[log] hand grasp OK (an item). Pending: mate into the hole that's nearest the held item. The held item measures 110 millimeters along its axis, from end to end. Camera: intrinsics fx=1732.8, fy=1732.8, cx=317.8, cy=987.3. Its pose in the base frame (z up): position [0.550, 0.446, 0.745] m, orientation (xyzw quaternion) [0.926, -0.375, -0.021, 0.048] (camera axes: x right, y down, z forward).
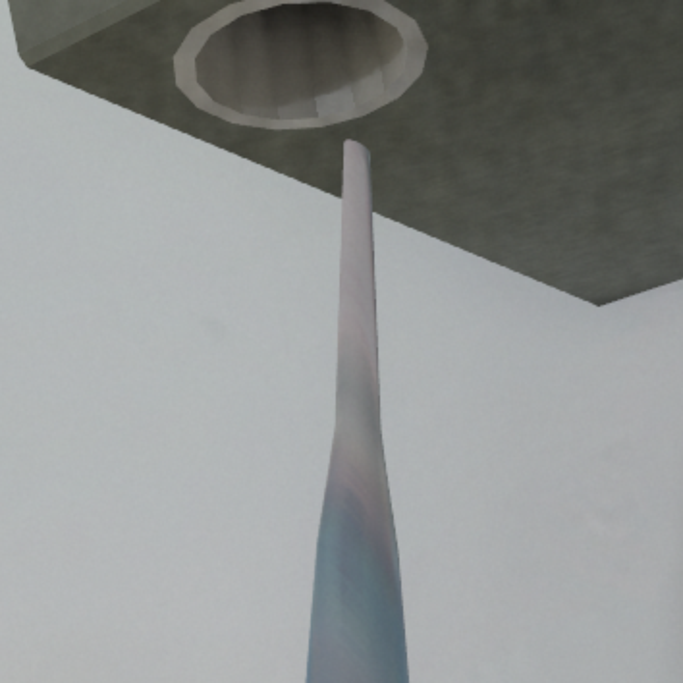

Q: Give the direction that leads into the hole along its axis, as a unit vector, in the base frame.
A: [0.55, 0.83, 0.00]
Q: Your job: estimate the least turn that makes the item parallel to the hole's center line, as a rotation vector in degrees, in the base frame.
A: [0, 0, 10]
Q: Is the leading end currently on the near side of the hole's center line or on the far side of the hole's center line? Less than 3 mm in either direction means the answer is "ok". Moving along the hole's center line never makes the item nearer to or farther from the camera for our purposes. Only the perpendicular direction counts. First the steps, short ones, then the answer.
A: Leading end at (357, 148), hole at (302, 65)
Gap along the axis ≈ 4.2 mm
Pushed straight in, it lands at (343, 69)
Its miss has a component of 12.5 px to the far side
Scale that way ≈ 7.66 px/mm
Offset = 12.5 / 7.66 = 1.6 mm
Answer: ok
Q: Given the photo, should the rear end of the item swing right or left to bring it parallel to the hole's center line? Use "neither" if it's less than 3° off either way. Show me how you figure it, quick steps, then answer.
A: Leading end at (357, 148)
20 mm back along its center line: (356, 522)
If it were straight, that would be at (421, 516)
The difference has a component of 64.7 px left
At about 17.96 px/mm, that's 64.7 / 17.96 = 3.6 mm
Its rear end leans asin(3.6 / 20) = 10° that way, so its leading end points right
Answer: right
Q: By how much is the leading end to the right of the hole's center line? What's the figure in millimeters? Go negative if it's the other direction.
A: 2.1
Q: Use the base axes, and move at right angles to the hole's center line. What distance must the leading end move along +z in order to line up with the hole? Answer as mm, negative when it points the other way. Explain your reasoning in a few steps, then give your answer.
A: Move right ≈ -2.1 mm, along [0.83, -0.55, 0.07]
Move to the far side ≈ -1.6 mm, along [0.06, -0.04, -1.00]
z: -2.1 × 0.07 + -1.6 × -1.0 = 1.5 mm
Answer: 1.5
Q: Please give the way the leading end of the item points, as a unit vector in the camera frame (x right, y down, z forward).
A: [0.00, -0.99, -0.11]
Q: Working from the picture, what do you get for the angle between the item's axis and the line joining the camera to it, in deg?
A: 70°
